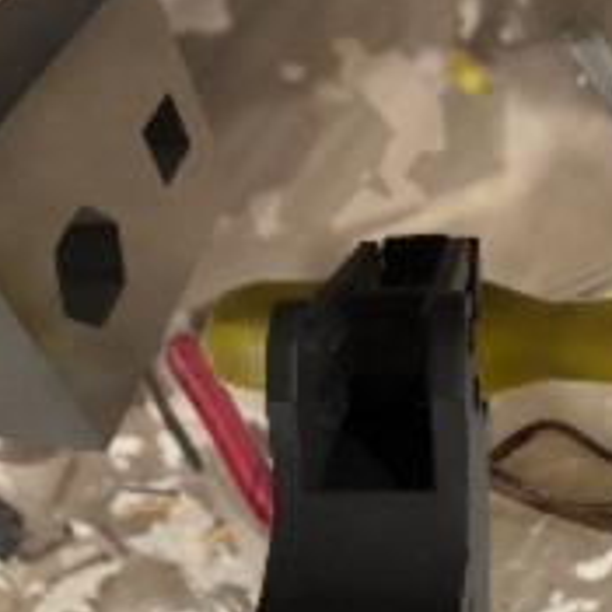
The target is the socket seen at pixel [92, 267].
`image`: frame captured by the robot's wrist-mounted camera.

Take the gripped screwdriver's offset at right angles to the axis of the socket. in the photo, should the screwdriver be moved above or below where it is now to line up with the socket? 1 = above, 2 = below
1
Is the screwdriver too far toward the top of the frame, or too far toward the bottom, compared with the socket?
Too far toward the bottom
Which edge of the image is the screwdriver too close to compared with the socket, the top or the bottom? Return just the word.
bottom
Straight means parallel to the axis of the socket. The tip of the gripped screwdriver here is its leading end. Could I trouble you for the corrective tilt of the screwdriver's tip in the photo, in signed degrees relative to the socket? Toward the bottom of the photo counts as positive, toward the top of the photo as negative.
-2°
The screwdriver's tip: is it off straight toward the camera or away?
Toward, by 3°.
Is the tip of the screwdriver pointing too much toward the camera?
Yes
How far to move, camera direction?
19 mm toward the camera.
